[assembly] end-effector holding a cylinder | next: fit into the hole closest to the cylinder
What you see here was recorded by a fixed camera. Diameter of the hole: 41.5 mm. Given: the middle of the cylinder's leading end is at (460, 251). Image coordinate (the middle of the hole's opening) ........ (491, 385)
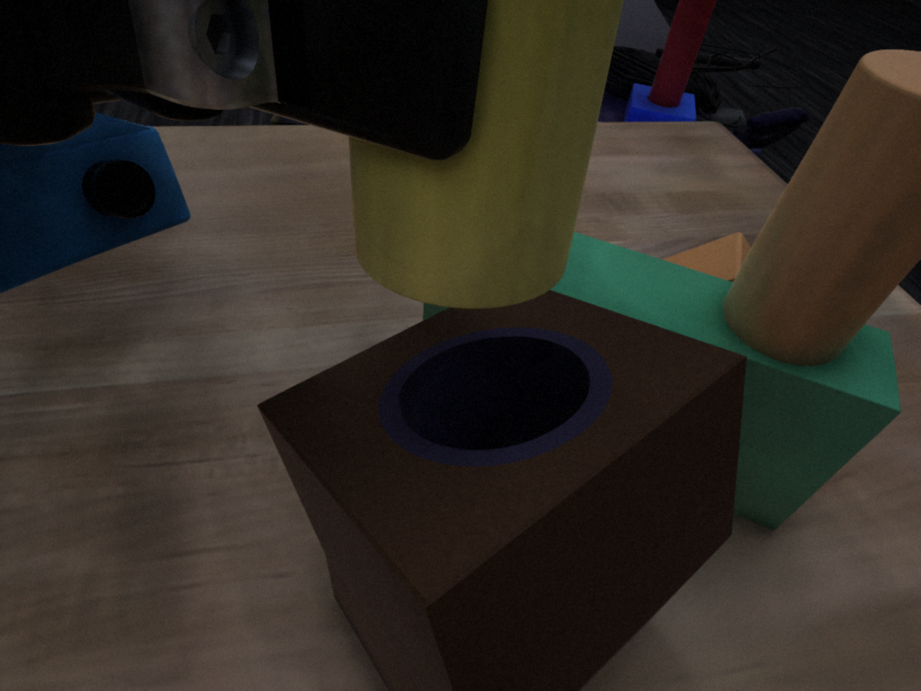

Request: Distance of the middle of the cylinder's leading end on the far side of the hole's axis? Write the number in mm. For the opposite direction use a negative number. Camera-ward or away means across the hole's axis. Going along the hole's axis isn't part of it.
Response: -3.6
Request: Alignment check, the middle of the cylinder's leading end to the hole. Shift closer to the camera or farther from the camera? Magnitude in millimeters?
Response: 3.6 mm farther
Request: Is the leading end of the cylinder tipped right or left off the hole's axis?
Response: left
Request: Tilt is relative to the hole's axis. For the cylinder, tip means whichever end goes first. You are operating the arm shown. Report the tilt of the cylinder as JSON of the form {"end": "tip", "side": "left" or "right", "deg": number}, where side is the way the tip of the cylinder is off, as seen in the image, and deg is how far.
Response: {"end": "tip", "side": "left", "deg": 13}
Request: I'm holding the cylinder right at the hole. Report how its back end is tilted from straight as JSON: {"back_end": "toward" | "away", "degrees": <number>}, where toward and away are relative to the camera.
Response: {"back_end": "toward", "degrees": 8}
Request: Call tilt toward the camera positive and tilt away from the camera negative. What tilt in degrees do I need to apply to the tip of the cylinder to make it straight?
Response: +8°
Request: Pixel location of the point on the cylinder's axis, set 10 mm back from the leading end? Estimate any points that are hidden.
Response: (463, 199)
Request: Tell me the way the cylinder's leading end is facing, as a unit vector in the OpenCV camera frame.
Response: [-0.06, 0.79, 0.61]
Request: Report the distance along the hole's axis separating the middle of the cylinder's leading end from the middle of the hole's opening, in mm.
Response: 32.7
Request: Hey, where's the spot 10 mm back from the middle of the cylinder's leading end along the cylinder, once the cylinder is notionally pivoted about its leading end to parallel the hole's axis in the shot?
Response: (449, 197)
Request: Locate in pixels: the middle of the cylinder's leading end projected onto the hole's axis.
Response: (464, 243)
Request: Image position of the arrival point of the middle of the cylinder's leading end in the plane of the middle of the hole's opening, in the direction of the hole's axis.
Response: (488, 395)
